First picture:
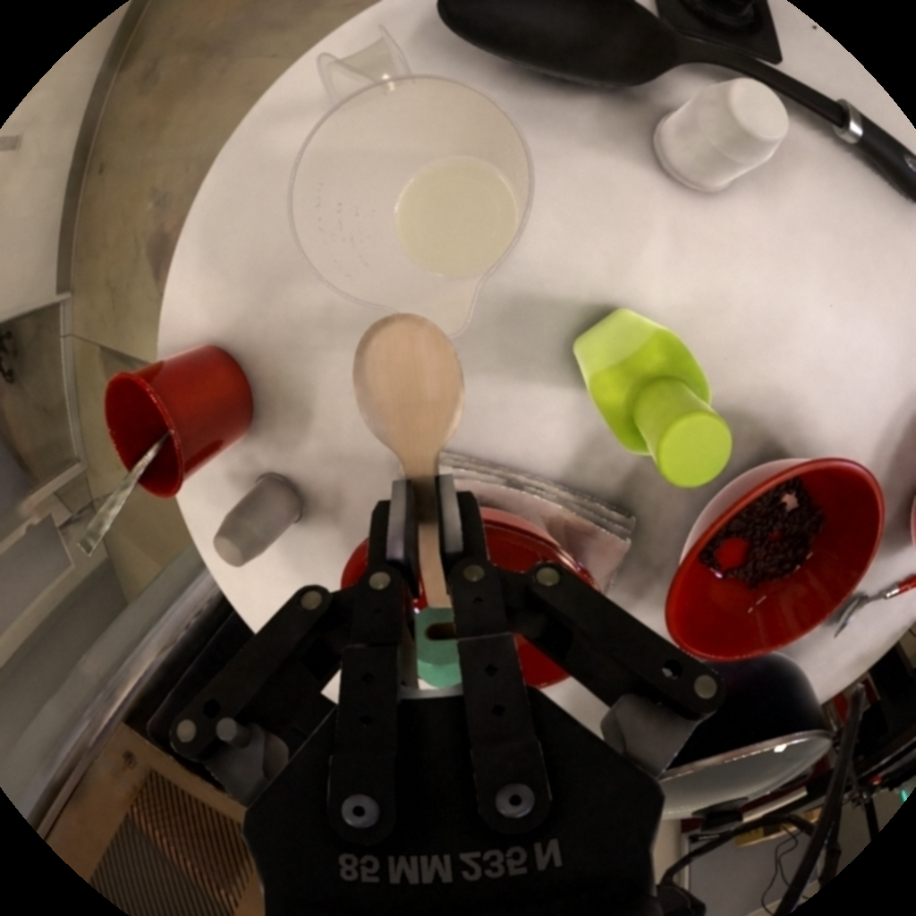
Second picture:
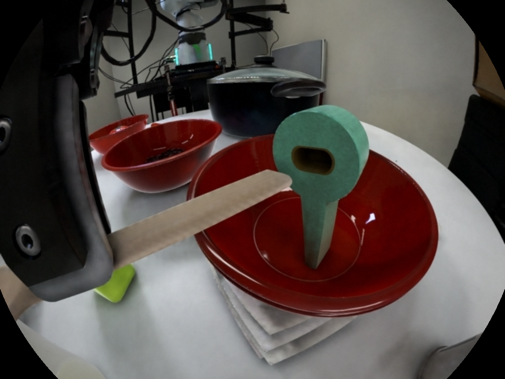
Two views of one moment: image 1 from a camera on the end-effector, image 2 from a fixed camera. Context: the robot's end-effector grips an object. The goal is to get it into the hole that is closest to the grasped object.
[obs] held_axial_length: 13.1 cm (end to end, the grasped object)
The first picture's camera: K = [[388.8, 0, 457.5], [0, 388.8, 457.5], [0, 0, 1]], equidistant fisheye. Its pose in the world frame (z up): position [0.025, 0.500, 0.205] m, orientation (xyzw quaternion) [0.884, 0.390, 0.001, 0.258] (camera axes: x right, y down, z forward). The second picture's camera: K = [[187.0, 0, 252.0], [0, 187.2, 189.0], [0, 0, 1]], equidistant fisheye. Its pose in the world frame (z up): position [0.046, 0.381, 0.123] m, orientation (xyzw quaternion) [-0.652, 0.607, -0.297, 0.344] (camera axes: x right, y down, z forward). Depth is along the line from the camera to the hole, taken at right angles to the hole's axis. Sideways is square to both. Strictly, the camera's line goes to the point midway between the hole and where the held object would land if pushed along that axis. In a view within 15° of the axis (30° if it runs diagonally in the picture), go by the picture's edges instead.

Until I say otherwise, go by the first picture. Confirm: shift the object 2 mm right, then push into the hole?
Not yet. That move goes the wrong way. Tilt the object's rear end 4° left and 9° to the far side, pivoting on its leading end. Move the object 2 mm left. Then push it straight in.
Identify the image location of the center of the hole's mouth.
(444, 631)
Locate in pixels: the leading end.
(442, 604)
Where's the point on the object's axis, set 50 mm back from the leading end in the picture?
(430, 529)
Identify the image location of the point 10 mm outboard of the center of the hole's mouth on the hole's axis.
(441, 619)
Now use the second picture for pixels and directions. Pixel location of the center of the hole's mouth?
(312, 160)
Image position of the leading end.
(278, 177)
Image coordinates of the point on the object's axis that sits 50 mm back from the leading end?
(133, 239)
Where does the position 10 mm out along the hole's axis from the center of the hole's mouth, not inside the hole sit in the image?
(301, 169)
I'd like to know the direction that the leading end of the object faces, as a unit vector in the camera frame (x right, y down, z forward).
[0.74, -0.32, 0.59]
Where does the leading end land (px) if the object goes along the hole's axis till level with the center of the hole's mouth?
(306, 156)
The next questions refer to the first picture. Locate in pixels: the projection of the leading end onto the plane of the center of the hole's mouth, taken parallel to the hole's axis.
(450, 632)
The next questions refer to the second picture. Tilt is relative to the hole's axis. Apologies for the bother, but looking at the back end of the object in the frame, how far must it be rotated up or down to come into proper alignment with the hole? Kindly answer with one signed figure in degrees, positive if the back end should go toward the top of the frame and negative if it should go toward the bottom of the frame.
-10°
